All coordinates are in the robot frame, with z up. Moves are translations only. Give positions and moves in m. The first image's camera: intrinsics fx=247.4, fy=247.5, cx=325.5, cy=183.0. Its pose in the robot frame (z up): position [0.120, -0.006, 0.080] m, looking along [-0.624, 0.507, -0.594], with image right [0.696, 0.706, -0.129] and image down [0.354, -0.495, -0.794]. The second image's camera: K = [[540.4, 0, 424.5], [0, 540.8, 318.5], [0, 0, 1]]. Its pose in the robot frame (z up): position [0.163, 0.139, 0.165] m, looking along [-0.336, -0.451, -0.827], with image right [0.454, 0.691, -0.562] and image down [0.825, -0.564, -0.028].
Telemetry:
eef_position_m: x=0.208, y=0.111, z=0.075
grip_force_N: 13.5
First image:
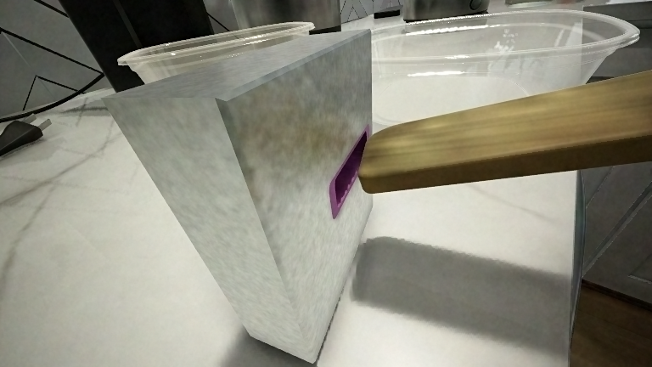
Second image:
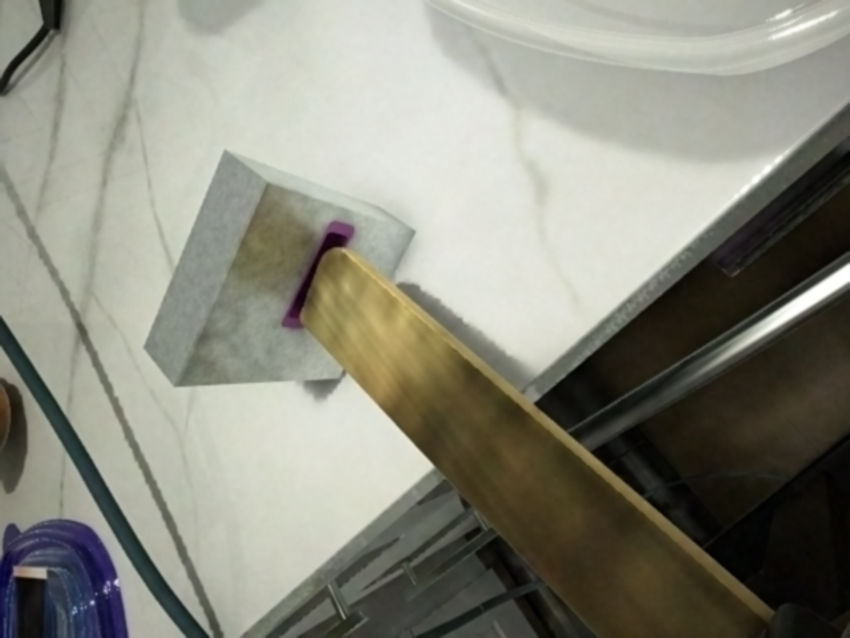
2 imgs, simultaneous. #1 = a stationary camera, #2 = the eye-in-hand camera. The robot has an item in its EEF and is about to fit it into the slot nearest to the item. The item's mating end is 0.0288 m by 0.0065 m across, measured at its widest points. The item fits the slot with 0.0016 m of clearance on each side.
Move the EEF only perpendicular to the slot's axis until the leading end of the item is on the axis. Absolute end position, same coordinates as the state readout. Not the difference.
x=0.208, y=0.110, z=0.073
